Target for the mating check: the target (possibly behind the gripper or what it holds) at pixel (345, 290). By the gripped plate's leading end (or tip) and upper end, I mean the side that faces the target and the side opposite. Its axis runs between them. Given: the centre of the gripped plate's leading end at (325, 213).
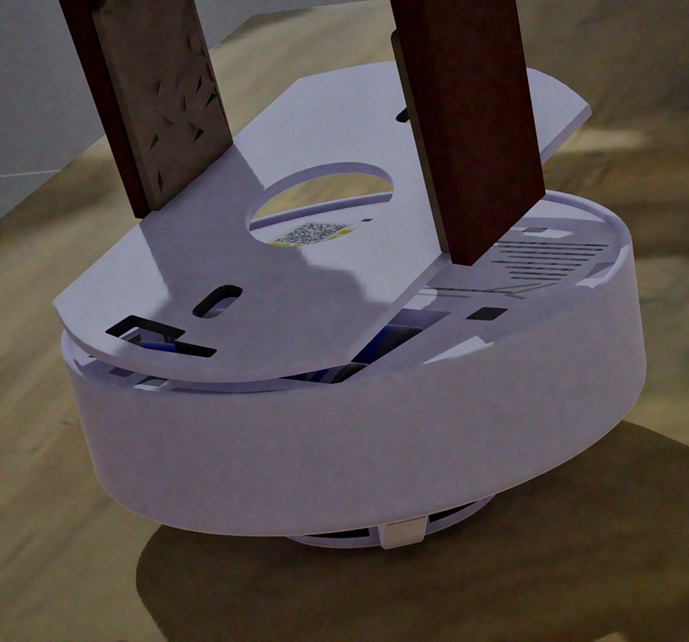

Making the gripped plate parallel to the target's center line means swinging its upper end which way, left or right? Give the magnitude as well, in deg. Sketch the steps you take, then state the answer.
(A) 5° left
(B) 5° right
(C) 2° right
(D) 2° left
Leading end at (325, 213)
10 mm back along its center line: (310, 163)
If it were straight, that would be at (314, 157)
The difference has a component of 5.1 px left
At about 6.08 px/mm, that's 5.1 / 6.08 = 0.8 mm
Its upper end leans asin(0.8 / 10) = 5° that way, so its leading end points right
=> B
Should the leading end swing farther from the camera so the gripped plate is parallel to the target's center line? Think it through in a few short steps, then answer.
Leading end at (325, 213)
10 mm back along its center line: (310, 163)
If it were straight, that would be at (314, 157)
The difference has a component of 3.6 px closer to the camera
At about 1.64 px/mm, that's 3.6 / 1.64 = 2.2 mm
Its upper end leans asin(2.2 / 10) = 13° that way, so its leading end points farther from the camera
=> no
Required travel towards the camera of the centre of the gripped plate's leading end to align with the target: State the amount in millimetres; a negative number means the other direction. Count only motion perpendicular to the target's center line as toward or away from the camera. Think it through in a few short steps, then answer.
Leading end at (325, 213), target at (345, 290)
Gap along the axis ≈ 13.9 mm
Pushed straight on, it lands at (341, 291)
Its miss has a component of 0.6 px closer to the camera
Scale that way ≈ 1.89 px/mm
Offset = 0.6 / 1.89 = 0.3 mm
=> -0.3
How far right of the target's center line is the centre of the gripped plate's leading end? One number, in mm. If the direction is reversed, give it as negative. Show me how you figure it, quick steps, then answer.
Leading end at (325, 213), target at (345, 290)
Gap along the axis ≈ 13.9 mm
Pushed straight on, it lands at (341, 291)
Its miss has a component of 4.5 px left
Scale that way ≈ 5.96 px/mm
Offset = 4.5 / 5.96 = 0.8 mm
=> -0.8
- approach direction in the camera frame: [0.18, 0.93, 0.33]
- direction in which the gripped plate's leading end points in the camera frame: [0.24, 0.81, 0.53]
